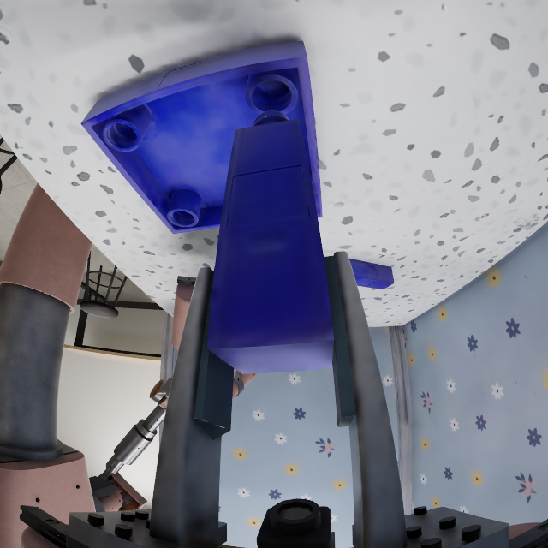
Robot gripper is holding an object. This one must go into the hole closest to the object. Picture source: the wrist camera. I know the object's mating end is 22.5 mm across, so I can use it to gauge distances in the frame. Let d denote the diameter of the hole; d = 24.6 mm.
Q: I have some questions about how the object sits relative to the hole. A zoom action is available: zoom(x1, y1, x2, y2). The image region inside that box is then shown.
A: zoom(160, 40, 370, 250)
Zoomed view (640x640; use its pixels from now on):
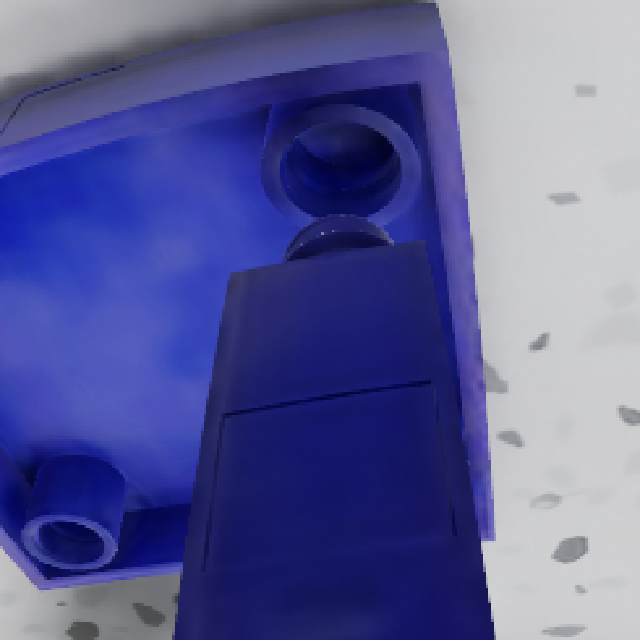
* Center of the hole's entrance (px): (340, 172)
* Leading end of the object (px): (341, 261)
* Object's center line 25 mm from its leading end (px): (343, 331)
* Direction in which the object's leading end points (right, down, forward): [-0.02, -0.85, 0.53]
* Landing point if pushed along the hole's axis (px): (342, 187)
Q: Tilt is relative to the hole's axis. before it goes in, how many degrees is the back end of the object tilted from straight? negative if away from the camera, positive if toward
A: +8°
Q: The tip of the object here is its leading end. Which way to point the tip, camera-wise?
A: Toward the camera.
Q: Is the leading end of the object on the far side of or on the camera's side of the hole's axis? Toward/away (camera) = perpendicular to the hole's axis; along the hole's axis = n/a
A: Far side
